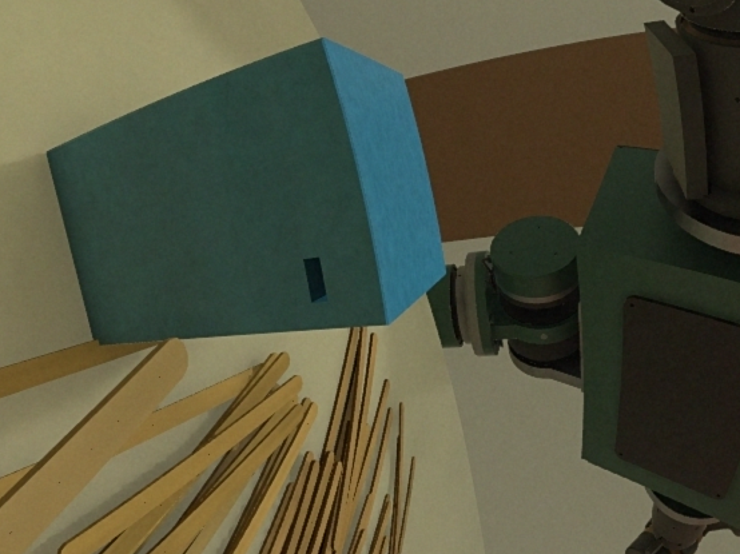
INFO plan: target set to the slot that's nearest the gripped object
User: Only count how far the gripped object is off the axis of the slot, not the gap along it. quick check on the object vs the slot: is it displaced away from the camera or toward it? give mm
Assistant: away from the camera, 9.3 mm

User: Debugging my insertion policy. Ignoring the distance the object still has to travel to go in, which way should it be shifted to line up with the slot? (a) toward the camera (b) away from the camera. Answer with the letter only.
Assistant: a

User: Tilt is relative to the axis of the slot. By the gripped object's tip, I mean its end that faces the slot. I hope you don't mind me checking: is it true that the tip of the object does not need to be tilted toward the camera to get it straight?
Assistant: No

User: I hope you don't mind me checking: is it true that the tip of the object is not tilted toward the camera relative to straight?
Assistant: Yes

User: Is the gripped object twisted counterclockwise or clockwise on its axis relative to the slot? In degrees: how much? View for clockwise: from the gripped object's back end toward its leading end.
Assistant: clockwise, 1 degree

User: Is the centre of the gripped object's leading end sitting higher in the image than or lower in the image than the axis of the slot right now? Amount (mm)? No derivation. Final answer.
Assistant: lower, 0.8 mm

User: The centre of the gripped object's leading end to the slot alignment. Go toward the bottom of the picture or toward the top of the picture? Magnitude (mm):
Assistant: up, 0.8 mm

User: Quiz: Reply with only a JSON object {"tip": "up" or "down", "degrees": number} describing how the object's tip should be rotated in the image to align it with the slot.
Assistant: {"tip": "down", "degrees": 14}
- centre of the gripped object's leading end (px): (181, 349)
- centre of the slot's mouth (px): (315, 280)
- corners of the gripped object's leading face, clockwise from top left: (172, 334), (180, 333), (191, 364), (183, 364)
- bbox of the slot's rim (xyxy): [303, 256, 327, 302]
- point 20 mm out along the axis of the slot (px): (257, 307)
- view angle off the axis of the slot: 26 degrees
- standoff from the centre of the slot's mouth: 27.7 mm
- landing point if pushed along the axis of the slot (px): (275, 304)
